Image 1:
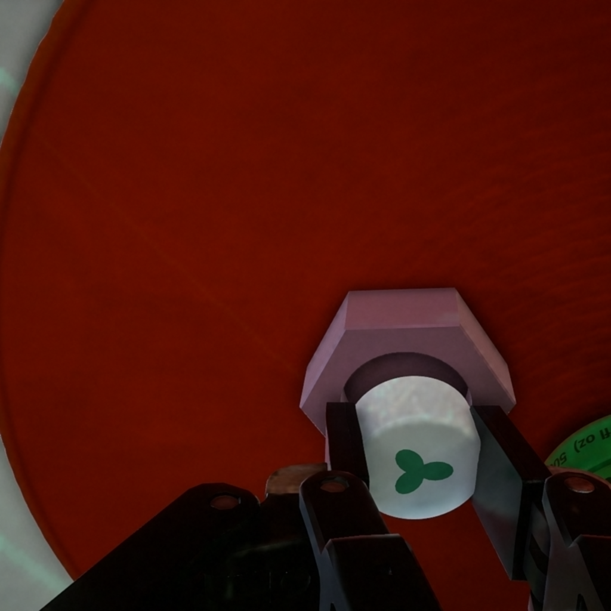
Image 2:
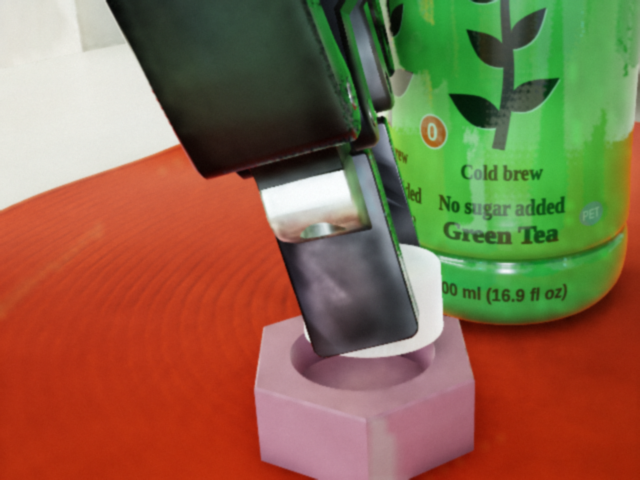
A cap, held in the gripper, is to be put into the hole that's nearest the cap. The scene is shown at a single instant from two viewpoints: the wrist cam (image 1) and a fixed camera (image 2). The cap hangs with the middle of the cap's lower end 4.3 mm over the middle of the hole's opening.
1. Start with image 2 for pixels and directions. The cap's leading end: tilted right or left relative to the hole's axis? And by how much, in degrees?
1° right
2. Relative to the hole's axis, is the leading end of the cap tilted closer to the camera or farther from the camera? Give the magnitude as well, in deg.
7° closer
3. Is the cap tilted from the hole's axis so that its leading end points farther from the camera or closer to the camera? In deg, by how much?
7° closer
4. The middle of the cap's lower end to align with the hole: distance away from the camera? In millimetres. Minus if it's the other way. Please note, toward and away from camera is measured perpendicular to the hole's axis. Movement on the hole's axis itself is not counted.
-0.8
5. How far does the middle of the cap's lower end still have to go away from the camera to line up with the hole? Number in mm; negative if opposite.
-0.8
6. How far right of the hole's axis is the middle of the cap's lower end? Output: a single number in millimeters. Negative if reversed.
2.7
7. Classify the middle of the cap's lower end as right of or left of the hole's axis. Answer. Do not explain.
Right
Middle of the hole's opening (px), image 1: (405, 406)
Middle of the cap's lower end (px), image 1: (409, 426)
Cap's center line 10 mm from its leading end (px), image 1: (415, 453)
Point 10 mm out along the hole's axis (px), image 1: (405, 432)
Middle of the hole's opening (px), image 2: (362, 350)
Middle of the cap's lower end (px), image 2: (373, 331)
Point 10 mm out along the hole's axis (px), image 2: (360, 310)
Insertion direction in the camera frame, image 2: [0.06, 0.92, 0.40]
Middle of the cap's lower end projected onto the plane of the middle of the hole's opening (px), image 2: (374, 348)
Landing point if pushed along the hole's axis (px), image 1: (409, 415)
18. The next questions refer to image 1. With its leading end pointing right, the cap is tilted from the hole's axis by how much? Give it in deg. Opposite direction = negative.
-7
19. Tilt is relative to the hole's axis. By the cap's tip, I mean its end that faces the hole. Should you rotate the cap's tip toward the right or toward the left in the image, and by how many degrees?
Toward the right, 7°
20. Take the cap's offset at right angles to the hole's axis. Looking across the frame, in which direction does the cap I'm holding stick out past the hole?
To the right.
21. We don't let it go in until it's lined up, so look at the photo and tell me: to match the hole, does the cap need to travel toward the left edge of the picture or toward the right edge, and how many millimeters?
Toward the left edge, 0.8 mm
